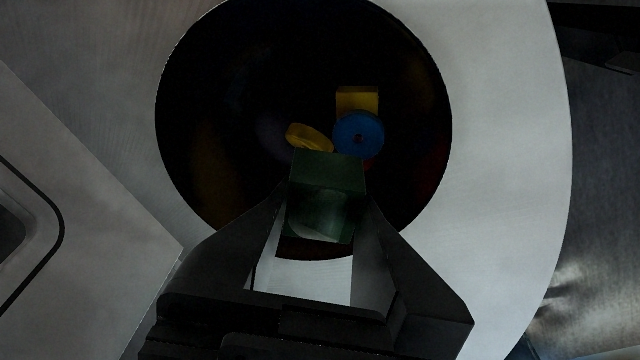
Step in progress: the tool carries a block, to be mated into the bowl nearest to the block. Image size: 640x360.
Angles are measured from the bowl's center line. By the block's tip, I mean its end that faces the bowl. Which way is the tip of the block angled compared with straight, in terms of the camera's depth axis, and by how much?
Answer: Toward the camera, 7°
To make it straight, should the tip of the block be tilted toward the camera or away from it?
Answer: The tip should be tilted 7° away from the camera.
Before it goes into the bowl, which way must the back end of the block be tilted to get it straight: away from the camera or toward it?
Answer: The back end must be tilted 7° toward the camera.
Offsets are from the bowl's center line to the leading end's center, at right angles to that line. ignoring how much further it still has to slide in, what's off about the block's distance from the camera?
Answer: it's too far
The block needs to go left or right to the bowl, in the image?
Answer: Left
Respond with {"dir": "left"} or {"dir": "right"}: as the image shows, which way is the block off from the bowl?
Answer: {"dir": "right"}
